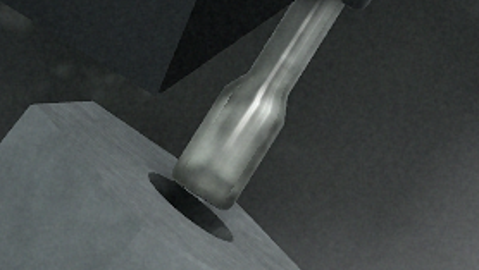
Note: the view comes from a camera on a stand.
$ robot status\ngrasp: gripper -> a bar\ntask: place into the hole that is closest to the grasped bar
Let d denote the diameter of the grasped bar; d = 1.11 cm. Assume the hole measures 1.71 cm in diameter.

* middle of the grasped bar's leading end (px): (197, 195)
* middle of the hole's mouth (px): (191, 206)
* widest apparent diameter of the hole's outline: 109 px
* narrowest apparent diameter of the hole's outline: 22 px
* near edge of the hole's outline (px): (183, 215)
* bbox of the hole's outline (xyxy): [147, 172, 233, 242]
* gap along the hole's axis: 2.1 mm
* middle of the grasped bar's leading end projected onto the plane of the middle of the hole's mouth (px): (189, 205)
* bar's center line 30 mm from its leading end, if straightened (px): (317, 50)
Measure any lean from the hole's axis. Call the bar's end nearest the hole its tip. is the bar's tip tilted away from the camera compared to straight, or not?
no
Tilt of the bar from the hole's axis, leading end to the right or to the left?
right
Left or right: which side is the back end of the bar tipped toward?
Left
